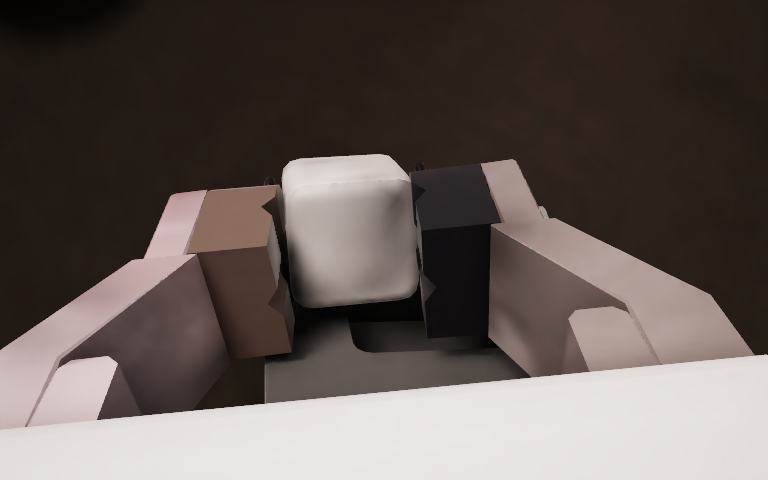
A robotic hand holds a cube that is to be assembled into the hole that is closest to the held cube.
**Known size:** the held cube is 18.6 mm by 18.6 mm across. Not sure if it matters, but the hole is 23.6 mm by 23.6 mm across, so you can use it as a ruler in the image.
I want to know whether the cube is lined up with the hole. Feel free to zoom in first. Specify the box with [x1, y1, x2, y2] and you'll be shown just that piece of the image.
[120, 10, 590, 480]
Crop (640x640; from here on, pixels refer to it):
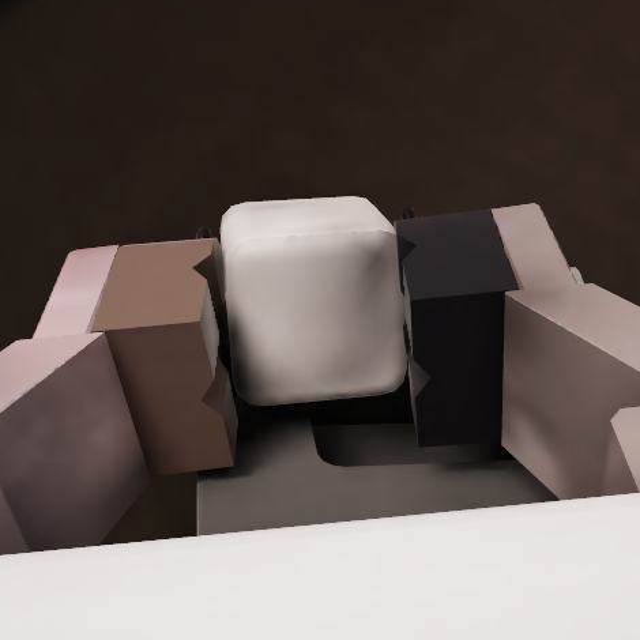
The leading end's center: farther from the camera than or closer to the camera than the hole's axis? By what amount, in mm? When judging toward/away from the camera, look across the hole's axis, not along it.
1.1 mm closer
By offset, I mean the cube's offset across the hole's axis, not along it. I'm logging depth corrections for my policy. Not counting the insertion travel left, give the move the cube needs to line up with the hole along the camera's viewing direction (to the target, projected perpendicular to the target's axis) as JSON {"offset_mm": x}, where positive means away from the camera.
{"offset_mm": 1.1}
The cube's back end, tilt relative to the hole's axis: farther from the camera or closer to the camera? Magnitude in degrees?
6° farther
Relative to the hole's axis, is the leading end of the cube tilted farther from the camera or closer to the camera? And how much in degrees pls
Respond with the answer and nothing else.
6° closer
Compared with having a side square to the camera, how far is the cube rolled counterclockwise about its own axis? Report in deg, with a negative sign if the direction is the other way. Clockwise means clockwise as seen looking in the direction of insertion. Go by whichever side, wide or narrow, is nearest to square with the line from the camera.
+6
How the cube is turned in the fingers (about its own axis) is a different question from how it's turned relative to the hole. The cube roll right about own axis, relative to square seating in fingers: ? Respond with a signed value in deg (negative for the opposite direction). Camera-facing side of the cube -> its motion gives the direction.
+8
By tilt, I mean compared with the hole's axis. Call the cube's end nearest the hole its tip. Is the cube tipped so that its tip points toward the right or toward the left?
Its tip points toward the right.
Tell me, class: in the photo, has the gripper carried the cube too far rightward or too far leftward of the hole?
It has carried it too far leftward.
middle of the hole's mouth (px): [407, 404]
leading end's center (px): [313, 372]
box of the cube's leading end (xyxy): [231, 337, 407, 414]
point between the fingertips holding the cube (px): [313, 281]
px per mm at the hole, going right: 8.5
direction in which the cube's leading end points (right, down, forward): [0.02, 0.94, 0.34]
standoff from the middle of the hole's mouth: 3.8 mm
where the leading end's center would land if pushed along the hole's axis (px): [311, 400]
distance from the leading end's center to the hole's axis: 11.2 mm
